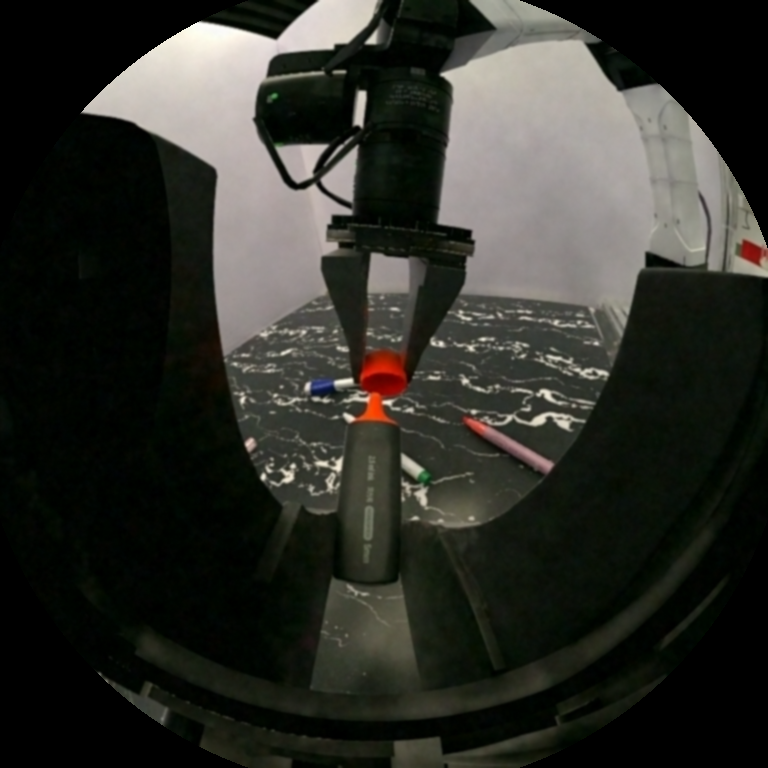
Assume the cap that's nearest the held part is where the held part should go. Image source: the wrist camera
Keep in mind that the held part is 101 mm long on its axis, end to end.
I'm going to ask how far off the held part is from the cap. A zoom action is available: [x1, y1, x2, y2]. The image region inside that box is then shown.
[310, 350, 430, 470]
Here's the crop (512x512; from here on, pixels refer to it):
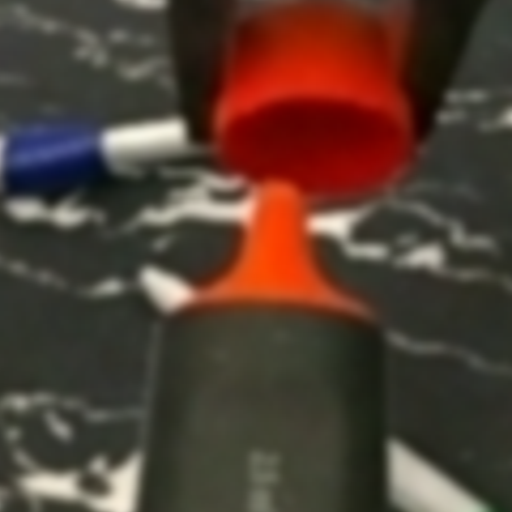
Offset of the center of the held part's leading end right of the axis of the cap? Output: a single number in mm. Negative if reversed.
-4.3
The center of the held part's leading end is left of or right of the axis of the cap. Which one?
Left
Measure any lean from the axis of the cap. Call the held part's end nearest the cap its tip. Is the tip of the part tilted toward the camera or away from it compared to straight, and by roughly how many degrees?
Toward the camera, 10°
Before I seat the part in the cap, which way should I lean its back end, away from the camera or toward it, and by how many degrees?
Toward the camera, by 10 degrees.
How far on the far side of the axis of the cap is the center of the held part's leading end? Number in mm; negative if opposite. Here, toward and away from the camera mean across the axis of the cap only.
1.5
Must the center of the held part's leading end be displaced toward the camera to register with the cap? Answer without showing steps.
Yes
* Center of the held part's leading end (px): (281, 181)
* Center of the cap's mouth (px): (314, 147)
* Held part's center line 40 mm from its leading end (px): (266, 433)
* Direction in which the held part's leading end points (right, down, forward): [0.02, -0.67, 0.74]
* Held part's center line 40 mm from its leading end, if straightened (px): (275, 392)
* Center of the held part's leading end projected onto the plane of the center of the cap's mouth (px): (282, 156)
